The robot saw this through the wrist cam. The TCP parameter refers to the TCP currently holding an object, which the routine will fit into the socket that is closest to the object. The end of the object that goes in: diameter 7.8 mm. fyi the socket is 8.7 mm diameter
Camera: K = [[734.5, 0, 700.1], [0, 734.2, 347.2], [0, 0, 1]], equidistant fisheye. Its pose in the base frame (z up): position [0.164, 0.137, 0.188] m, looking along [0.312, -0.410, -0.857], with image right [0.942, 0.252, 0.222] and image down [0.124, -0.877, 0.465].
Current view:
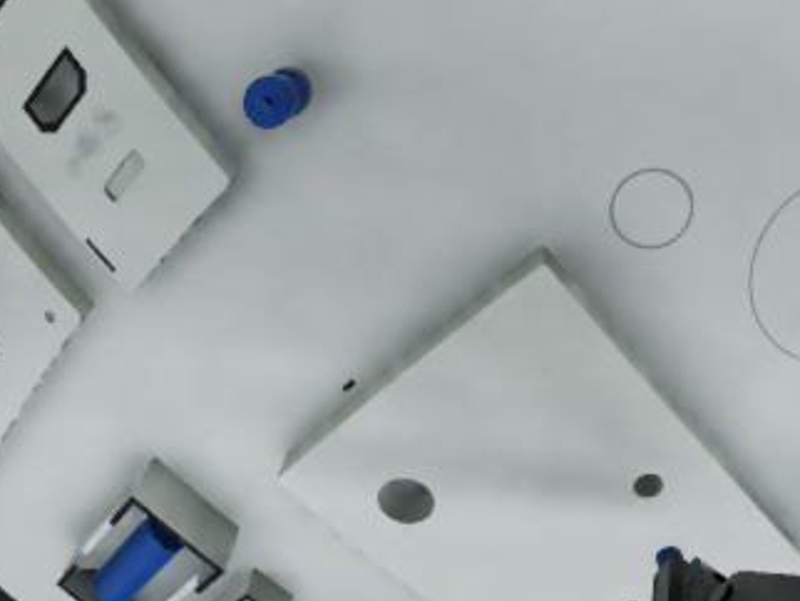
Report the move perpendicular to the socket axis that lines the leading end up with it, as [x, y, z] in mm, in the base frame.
[-4.3, 9.0, 0.0]
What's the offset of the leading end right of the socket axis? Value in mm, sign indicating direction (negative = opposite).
0.3
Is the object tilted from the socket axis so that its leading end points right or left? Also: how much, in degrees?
Unclear from this view: probably between 19° left and 16° right. I'd look again from closer, or from another side.
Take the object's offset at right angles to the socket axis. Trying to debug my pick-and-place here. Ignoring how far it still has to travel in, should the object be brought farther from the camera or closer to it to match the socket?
Closer
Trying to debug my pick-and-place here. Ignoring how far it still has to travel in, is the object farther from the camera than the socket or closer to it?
Farther
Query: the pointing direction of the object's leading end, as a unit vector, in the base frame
[-0.01, 0.01, -1.00]
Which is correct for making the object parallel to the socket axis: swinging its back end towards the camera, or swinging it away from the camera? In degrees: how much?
Can't tell exactly from this view: probably between 7° towards and 28° away. A closer look or another angle would help.
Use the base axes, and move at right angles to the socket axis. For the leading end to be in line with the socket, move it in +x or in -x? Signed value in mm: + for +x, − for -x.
-4.3
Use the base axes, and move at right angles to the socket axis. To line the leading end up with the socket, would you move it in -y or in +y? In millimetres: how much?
+y, 9.0 mm
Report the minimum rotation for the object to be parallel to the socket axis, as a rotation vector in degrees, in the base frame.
[-1, 0, 0]
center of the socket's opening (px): (648, 486)
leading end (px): (668, 555)
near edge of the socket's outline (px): (645, 475)
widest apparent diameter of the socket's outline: 30 px
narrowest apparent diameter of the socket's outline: 23 px
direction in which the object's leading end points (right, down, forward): [-0.23, -0.47, 0.85]
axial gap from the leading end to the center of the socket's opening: 20.0 mm
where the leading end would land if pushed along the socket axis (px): (656, 510)
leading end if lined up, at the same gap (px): (660, 531)
